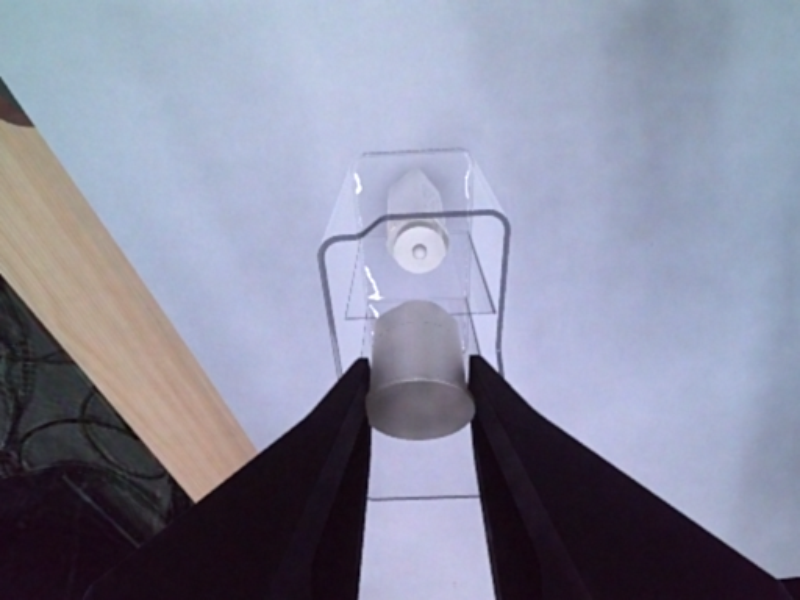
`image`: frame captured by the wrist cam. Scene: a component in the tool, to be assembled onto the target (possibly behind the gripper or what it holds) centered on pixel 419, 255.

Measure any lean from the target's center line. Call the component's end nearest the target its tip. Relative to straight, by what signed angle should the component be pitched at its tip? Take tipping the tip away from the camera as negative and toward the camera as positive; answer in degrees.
-12°
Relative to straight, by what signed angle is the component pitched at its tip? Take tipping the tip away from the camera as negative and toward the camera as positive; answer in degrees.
+12°
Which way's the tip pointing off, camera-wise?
Toward the camera.
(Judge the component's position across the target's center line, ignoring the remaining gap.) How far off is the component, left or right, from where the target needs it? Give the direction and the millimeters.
2.5 mm left
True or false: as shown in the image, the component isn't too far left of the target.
False
